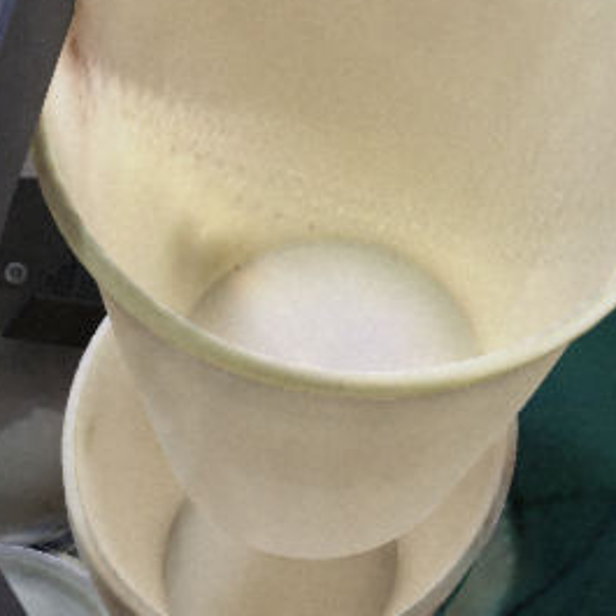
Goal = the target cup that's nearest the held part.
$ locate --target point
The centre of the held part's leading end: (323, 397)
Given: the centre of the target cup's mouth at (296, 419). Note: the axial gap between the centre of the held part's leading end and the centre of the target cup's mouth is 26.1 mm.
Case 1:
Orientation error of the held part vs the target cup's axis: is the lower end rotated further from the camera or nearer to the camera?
nearer

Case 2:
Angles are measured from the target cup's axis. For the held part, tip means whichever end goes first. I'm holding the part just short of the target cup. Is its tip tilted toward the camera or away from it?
Toward the camera.

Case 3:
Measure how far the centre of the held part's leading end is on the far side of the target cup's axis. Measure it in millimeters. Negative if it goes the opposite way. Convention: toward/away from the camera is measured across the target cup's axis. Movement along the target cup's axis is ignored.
-5
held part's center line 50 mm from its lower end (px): (346, 258)
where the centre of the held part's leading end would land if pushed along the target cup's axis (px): (314, 447)
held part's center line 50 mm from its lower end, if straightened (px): (343, 276)
